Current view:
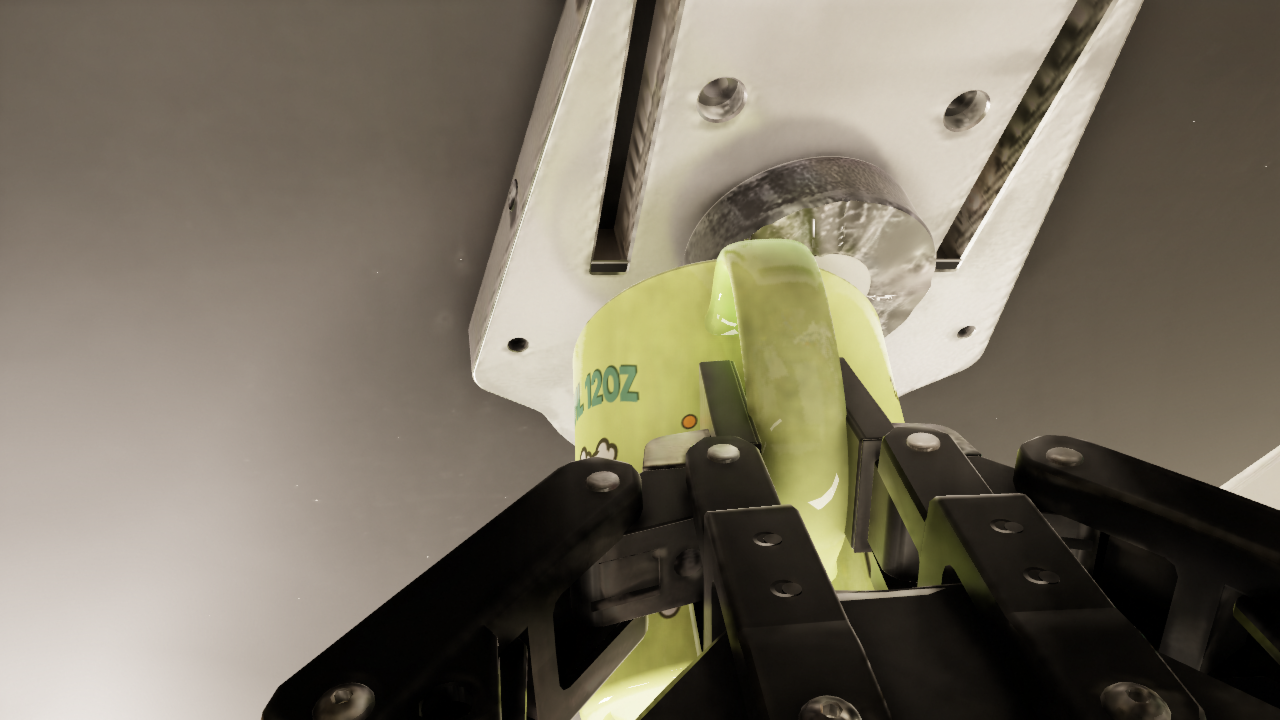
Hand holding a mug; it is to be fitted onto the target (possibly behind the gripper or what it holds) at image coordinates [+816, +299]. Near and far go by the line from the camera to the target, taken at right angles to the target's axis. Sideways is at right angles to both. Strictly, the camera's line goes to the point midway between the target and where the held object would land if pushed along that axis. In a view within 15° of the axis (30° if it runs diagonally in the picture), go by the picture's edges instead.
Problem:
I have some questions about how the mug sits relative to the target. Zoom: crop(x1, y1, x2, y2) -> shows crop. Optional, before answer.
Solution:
crop(350, 0, 1070, 720)
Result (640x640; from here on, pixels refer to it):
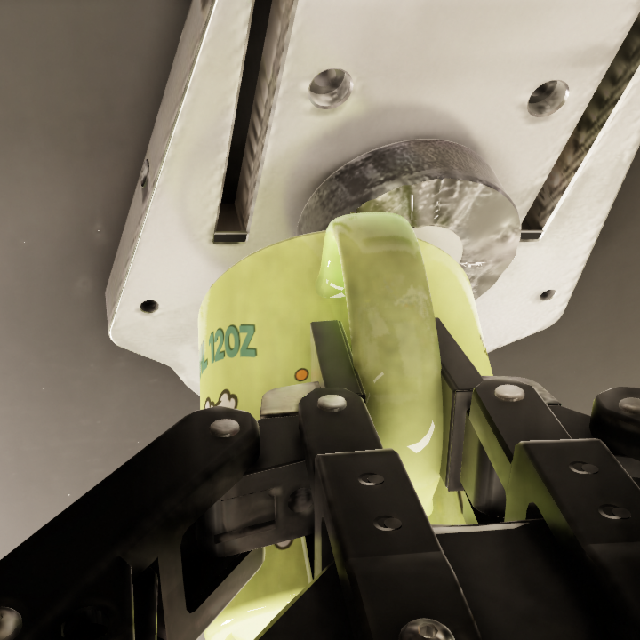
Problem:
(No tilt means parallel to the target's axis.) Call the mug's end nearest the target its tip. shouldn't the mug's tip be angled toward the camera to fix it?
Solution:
no
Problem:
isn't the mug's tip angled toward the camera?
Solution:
yes
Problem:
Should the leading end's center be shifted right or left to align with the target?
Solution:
Right
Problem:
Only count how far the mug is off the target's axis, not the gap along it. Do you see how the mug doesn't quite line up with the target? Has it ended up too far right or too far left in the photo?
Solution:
It's ended up too far left.
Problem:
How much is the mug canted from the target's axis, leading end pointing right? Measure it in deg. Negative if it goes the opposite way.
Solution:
+9
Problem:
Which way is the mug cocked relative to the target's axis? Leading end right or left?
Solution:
Right
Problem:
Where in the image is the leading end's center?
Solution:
(333, 316)
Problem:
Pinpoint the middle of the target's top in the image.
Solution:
(415, 266)
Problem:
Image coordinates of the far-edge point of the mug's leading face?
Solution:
(365, 378)
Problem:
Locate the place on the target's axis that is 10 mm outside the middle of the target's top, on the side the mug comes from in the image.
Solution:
(425, 288)
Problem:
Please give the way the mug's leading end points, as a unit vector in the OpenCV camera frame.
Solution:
[-0.05, -0.82, 0.57]
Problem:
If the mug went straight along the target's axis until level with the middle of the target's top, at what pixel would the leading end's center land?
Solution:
(324, 290)
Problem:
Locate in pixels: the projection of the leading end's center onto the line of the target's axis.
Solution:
(426, 291)
